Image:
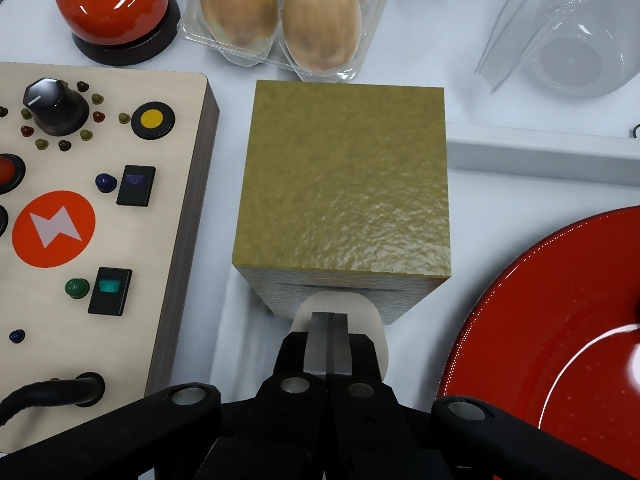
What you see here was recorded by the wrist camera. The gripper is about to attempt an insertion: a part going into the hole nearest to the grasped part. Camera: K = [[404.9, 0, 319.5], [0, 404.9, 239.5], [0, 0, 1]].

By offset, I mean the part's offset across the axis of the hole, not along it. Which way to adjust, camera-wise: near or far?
Near.
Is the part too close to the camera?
No.
